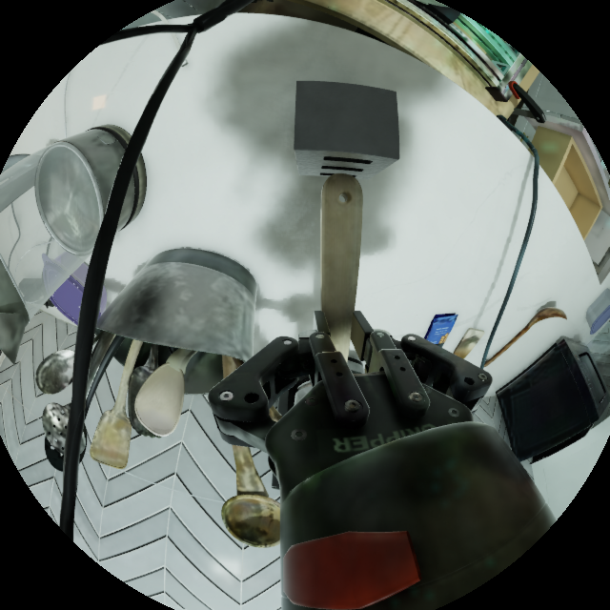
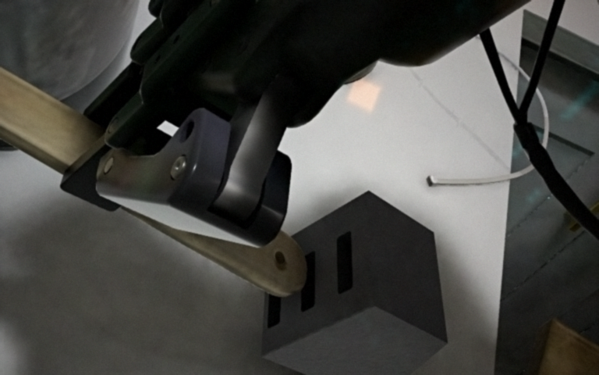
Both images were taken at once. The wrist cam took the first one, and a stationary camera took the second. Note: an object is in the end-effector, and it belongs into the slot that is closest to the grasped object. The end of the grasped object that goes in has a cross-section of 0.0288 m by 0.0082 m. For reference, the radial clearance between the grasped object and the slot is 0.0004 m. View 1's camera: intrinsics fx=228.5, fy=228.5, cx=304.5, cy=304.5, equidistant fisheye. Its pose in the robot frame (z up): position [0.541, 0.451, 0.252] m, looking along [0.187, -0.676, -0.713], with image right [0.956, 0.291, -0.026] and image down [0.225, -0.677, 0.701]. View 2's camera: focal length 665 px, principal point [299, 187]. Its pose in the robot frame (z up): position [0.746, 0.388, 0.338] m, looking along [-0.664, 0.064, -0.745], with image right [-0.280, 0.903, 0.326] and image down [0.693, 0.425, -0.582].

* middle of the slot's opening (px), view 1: [342, 168]
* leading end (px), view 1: [342, 174]
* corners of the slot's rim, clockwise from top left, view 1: [321, 165], [364, 169], [361, 171], [321, 168]
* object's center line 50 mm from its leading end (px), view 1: [340, 243]
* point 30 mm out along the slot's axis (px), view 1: [341, 208]
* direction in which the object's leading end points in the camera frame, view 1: [0.02, -0.96, -0.28]
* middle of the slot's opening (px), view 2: [308, 280]
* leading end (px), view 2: [301, 276]
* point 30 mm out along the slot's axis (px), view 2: [258, 256]
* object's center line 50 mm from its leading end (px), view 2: [220, 230]
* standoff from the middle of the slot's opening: 0.46 cm
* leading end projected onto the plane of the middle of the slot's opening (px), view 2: [308, 280]
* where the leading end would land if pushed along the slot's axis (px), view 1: [342, 168]

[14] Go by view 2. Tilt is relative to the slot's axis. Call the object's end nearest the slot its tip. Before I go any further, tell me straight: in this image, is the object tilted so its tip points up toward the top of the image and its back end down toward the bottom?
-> No

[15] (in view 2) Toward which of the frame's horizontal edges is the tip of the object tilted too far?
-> Toward the bottom edge

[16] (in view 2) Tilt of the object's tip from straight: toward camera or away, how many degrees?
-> Away, 4°

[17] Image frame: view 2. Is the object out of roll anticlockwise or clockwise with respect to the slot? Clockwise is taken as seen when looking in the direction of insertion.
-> clockwise

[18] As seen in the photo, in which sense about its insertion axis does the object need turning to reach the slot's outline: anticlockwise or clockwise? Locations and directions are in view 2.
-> anticlockwise
